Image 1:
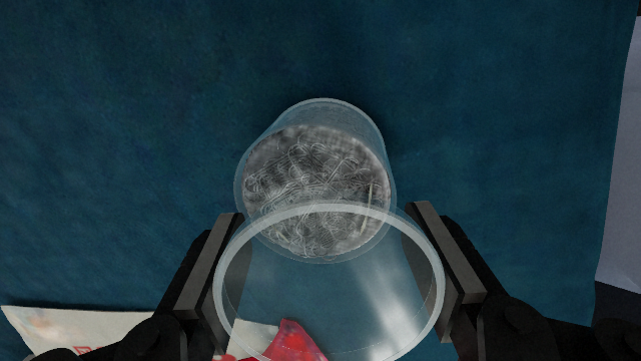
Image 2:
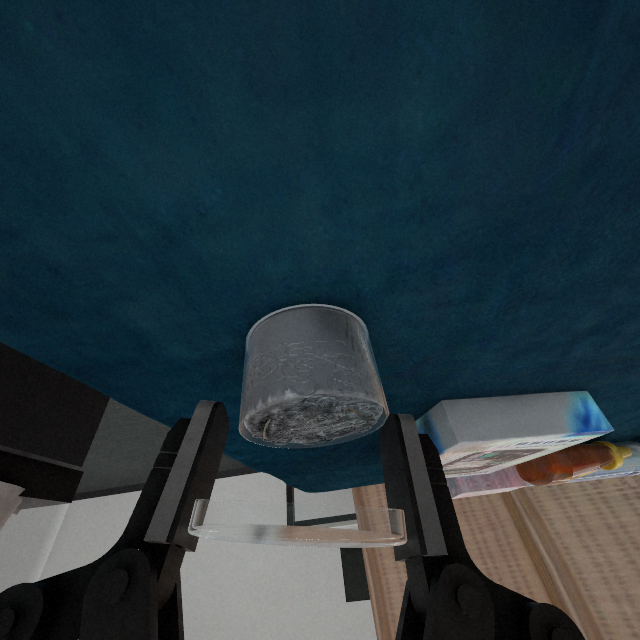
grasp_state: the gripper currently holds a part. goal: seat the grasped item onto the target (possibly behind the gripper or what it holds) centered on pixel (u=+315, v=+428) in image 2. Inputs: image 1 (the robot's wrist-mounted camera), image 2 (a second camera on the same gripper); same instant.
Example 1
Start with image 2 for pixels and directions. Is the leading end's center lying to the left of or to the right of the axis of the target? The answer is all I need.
left

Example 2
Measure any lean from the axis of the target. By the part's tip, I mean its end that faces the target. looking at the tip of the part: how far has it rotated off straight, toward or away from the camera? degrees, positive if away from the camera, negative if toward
-4.5°

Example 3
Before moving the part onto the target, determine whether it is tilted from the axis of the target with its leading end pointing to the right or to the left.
right

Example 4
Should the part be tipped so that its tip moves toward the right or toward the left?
Its tip should move toward the left.

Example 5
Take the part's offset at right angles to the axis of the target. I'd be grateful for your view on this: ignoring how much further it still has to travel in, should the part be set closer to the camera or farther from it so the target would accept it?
farther

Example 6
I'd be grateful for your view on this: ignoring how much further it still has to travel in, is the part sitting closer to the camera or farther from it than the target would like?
closer
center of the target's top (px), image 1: (312, 204)
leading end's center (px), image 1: (328, 284)
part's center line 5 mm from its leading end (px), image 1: (329, 298)
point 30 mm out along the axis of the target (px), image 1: (295, 269)
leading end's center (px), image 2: (300, 505)
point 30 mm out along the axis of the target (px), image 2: (324, 524)
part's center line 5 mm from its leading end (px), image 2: (299, 526)
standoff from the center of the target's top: 25.3 mm
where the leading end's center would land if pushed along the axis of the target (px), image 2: (296, 420)
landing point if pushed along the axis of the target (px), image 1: (334, 227)
